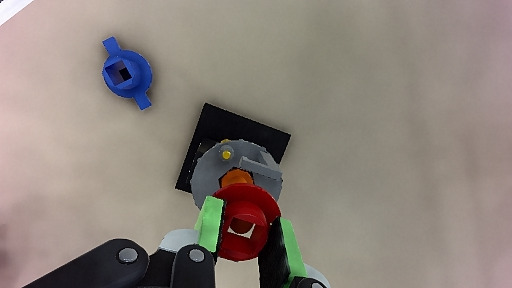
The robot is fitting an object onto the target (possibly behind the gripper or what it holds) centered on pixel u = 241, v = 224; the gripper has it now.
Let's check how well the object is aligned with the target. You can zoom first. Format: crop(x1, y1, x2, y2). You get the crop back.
crop(180, 158, 310, 288)
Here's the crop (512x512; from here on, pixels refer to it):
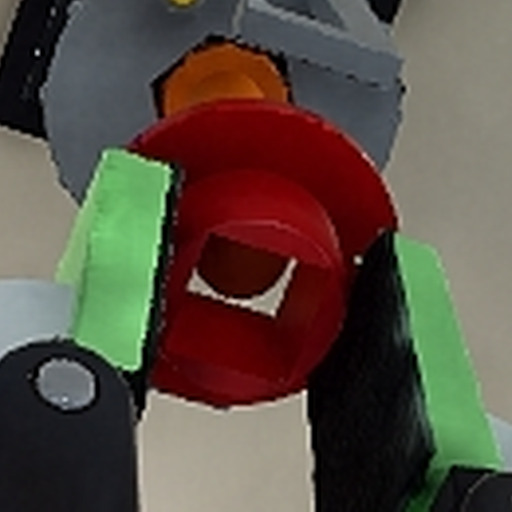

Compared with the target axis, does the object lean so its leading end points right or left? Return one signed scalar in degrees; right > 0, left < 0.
0

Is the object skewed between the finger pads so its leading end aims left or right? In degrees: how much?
0°

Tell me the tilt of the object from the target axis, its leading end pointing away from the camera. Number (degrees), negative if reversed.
0

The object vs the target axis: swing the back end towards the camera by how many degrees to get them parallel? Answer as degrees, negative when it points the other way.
0

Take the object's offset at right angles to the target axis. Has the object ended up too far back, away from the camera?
No

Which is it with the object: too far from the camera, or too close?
Too close to the camera, 2.1 mm.
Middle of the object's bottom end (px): [240, 246]
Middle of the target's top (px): [243, 260]
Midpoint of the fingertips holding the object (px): [250, 261]
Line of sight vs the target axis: 27°
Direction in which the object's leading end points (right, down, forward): [-0.11, -0.18, 0.98]
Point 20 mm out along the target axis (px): [253, 345]
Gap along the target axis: 0.4 mm
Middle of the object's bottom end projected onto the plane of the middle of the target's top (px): [240, 245]
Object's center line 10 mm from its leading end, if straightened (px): [245, 285]
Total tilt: 0°
